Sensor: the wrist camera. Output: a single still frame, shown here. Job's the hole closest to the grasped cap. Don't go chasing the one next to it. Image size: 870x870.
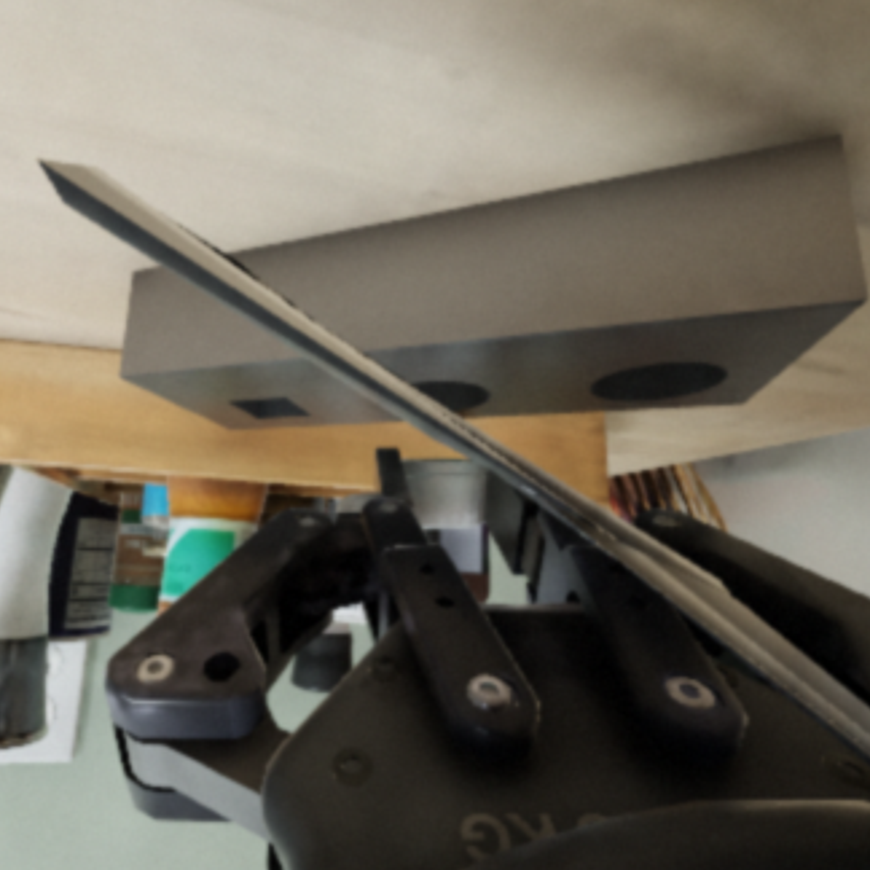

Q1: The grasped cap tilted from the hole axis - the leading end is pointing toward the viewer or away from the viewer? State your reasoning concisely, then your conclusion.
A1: If it were straight, the grasped cap would be seen about 79° from end-on
It's seen about 92° from end-on
Its tail end leans 92 - 79 = 13° away from the viewer, so its leading end points toward the viewer
So: toward
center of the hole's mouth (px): [437, 398]
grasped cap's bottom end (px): [437, 460]
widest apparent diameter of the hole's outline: 103 px
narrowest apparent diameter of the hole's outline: 31 px
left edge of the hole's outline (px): [386, 398]
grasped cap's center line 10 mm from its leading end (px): [437, 492]
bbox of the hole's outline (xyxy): [386, 381, 490, 412]
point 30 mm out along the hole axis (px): [436, 494]
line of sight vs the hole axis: 72 degrees
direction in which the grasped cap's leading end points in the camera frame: [0.01, -1.00, -0.03]
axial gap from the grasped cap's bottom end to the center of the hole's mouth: 18.6 mm
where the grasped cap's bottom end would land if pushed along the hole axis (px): [438, 402]
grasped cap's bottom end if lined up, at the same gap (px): [437, 456]
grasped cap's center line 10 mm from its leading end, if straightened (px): [437, 492]
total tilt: 13 degrees
